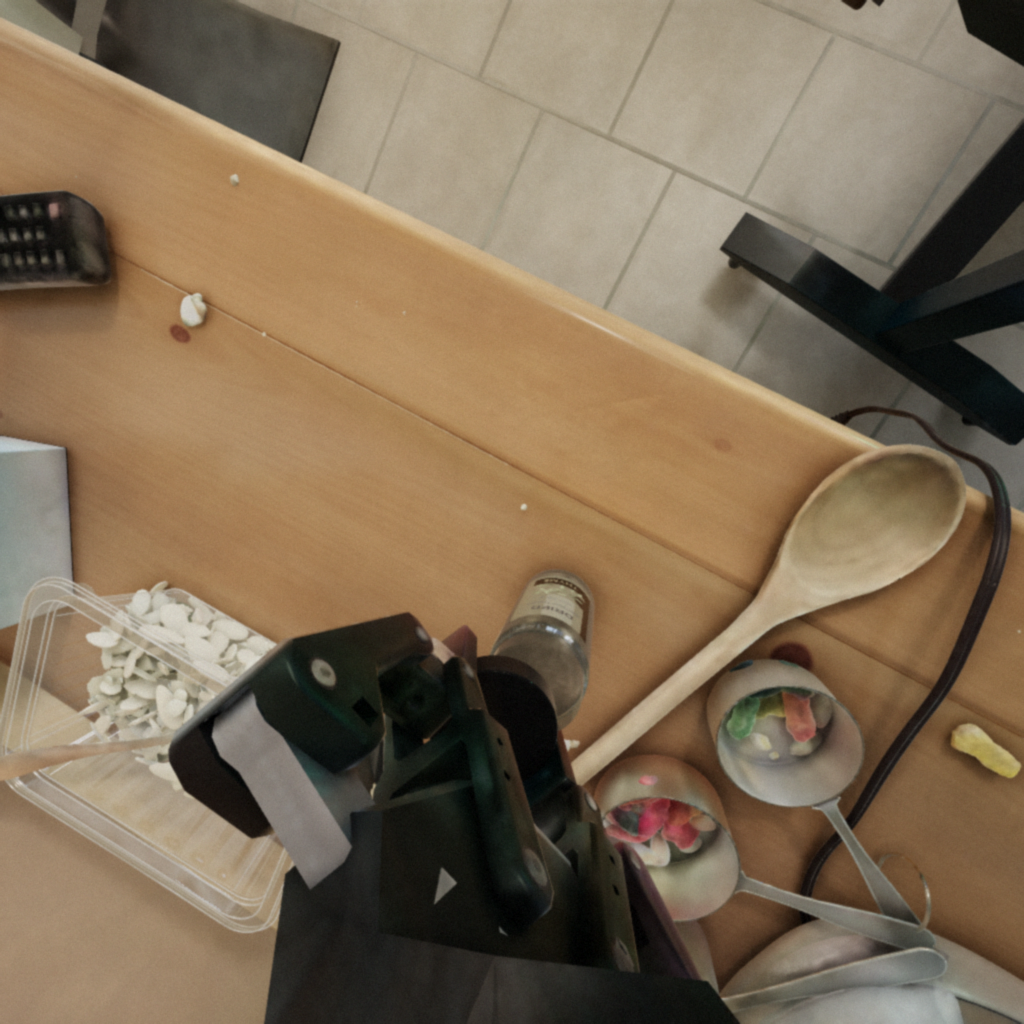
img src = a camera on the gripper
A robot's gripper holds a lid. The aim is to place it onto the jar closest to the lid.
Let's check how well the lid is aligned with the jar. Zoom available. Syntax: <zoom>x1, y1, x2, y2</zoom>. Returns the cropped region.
<zoom>420, 570, 690, 840</zoom>
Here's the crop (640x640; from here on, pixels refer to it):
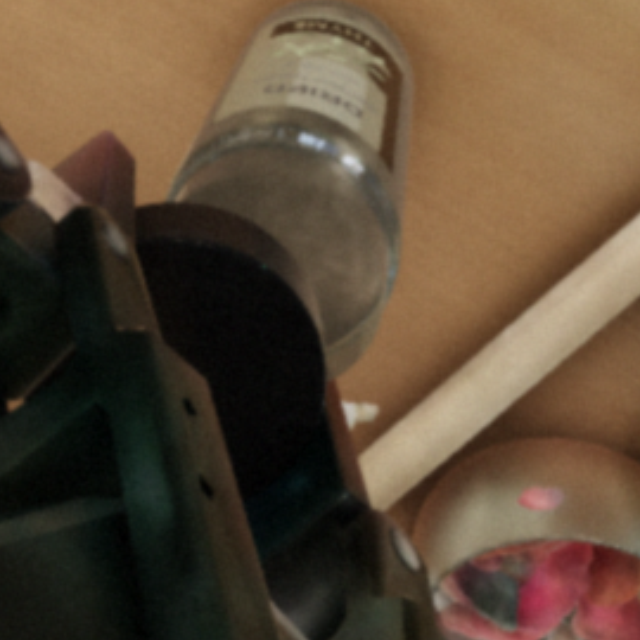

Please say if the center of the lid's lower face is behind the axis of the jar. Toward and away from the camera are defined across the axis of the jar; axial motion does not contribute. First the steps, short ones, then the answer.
Leading end at (176, 336), jar at (265, 284)
Gap along the axis ≈ 5.8 mm
Pushed straight on, it lands at (185, 314)
Its miss has a component of 57.9 px away from the viewer
Scale that way ≈ 5.83 px/mm
Offset = 57.9 / 5.83 = 9.9 mm
So: Yes

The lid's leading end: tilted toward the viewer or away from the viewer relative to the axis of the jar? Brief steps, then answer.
If it were straight, the lid would be seen about 36° from end-on
It's seen about 32° from end-on
Its back end leans 36 - 32 = 4° toward the viewer, so its leading end points away from the viewer
So: Away

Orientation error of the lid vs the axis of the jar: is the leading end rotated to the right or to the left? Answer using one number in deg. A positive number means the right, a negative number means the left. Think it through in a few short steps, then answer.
Leading end at (176, 336)
10 mm back along its center line: (173, 378)
If it were straight, that would be at (159, 378)
The difference has a component of 13.2 px to the right
At about 7.18 px/mm, that's 13.2 / 7.18 = 1.8 mm
Its back end leans asin(1.8 / 10) = 10° that way, so its leading end points to the left
So: -10
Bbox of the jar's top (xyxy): [151, 175, 384, 391]
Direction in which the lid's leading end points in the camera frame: [0.00, -0.16, 0.99]
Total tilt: 11 deg
